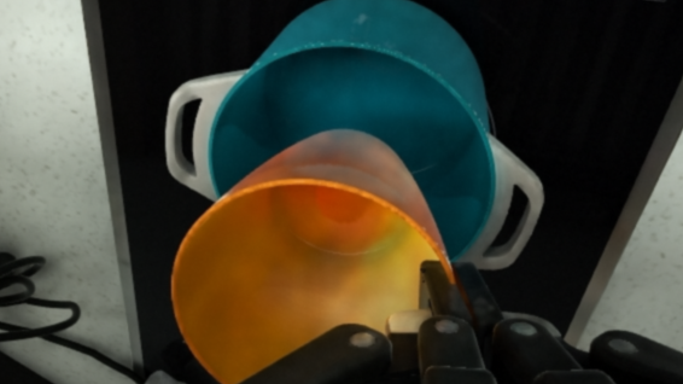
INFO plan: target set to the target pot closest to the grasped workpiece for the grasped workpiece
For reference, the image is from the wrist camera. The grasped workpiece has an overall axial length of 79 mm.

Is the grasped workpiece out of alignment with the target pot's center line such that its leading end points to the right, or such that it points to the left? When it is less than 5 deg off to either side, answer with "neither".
neither
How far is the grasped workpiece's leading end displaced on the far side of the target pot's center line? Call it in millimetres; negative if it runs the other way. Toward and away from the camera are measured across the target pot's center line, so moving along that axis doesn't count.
+0.4
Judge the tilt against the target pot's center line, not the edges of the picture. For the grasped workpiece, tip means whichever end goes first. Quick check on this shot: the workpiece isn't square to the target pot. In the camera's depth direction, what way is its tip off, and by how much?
Away from the camera, 9°
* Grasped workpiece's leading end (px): (345, 189)
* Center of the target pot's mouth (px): (346, 181)
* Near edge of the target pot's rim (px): (384, 53)
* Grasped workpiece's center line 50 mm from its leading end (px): (326, 256)
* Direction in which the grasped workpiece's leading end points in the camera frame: [0.14, -0.41, 0.90]
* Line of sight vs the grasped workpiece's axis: 26 deg
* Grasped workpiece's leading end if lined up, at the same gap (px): (344, 188)
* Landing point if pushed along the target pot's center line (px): (347, 182)
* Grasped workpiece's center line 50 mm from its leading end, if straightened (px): (319, 275)
